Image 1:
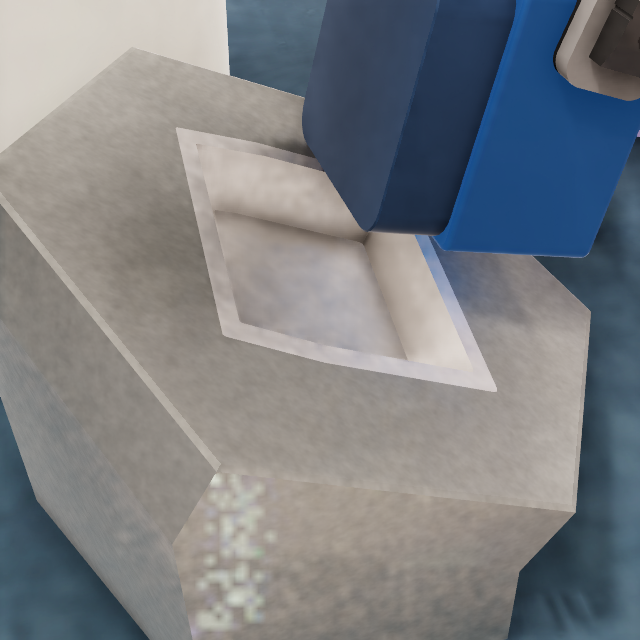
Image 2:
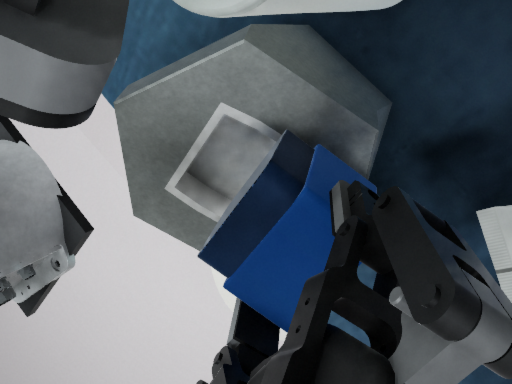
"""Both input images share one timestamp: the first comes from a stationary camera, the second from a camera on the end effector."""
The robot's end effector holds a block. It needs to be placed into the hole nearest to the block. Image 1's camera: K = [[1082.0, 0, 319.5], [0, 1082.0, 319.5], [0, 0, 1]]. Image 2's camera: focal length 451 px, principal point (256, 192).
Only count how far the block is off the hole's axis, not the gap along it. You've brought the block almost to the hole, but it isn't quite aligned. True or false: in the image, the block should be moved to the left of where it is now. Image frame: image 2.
True
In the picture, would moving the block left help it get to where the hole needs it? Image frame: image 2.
Yes
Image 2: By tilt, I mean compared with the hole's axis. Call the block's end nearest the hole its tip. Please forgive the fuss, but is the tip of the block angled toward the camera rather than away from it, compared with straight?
No
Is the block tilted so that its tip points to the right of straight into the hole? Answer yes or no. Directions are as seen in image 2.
yes
